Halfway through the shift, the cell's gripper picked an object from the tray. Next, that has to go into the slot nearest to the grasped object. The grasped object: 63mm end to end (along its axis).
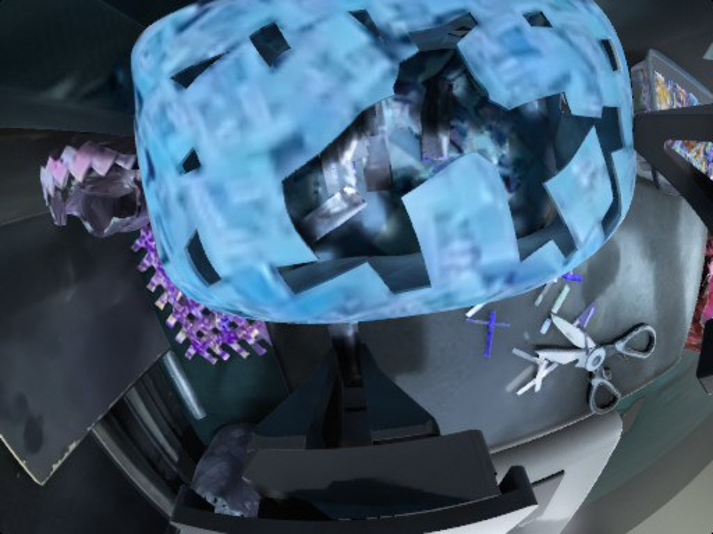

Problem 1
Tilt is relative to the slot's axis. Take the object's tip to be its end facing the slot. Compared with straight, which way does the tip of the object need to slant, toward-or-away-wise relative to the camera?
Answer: Toward the camera
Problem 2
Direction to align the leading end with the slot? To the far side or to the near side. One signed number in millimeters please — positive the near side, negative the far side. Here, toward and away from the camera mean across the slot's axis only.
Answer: 10
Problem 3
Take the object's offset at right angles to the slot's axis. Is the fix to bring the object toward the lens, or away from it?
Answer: Toward the lens, 10 mm.
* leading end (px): (356, 387)
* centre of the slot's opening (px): (359, 409)
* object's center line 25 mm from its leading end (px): (351, 363)
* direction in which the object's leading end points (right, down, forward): [0.10, 0.80, 0.59]
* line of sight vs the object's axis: 31.8°
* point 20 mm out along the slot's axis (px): (355, 383)
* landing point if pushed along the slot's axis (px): (358, 398)
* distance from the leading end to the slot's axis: 10 mm
